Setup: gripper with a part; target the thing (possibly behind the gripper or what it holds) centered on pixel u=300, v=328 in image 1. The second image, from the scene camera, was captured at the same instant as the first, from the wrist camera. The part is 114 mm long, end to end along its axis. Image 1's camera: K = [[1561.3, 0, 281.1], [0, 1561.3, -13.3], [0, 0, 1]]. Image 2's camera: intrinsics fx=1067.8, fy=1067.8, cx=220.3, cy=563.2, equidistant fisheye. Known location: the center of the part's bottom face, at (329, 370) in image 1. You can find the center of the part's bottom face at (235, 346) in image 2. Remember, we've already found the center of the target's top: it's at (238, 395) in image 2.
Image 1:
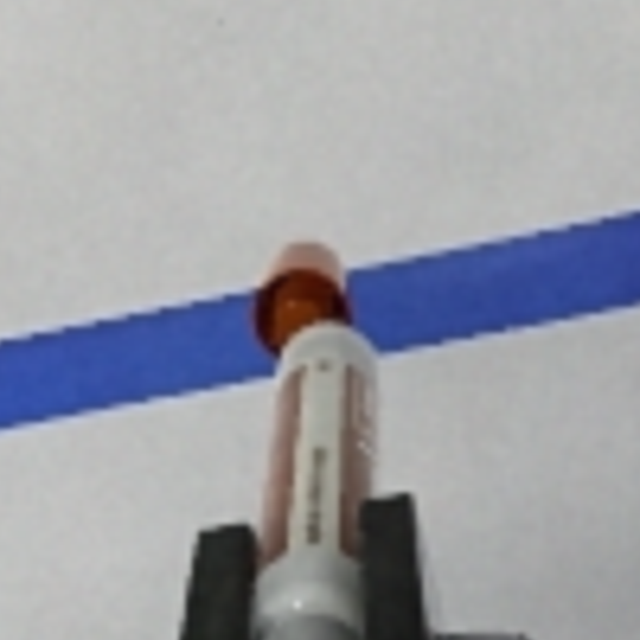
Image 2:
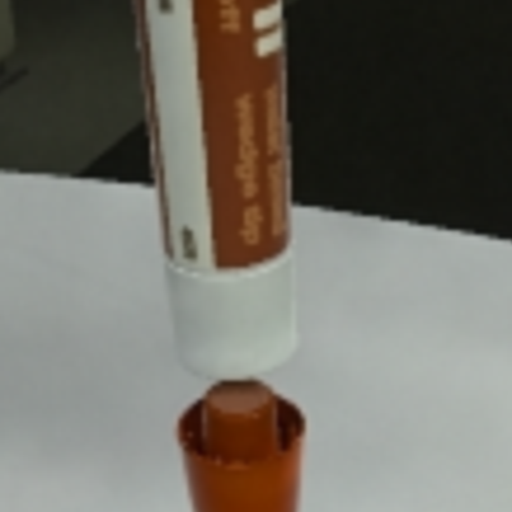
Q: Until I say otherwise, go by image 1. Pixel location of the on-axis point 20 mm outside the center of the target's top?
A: (293, 370)
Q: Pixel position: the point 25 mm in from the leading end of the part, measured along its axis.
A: (326, 428)
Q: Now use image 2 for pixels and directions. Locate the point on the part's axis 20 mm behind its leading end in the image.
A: (225, 221)
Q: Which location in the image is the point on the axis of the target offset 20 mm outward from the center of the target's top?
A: (232, 268)
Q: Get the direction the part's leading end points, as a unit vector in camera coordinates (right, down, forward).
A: [0.07, 0.71, 0.70]
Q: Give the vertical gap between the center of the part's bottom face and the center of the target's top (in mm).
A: 2.4
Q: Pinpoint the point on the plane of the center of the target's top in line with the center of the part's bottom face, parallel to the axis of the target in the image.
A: (235, 360)
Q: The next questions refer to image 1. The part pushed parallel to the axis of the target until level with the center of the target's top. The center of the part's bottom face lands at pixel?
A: (329, 365)
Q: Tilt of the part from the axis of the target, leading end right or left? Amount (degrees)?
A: 1 deg left
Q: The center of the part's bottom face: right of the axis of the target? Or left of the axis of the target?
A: Right
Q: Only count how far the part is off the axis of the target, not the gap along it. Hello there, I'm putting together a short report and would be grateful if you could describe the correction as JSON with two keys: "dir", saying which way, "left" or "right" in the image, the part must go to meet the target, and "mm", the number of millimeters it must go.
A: {"dir": "left", "mm": 6.0}
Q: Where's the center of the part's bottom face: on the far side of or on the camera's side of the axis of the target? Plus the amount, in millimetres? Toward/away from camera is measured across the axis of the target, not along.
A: 6.0 mm to the far side
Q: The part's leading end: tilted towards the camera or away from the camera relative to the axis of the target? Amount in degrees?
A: 0 deg
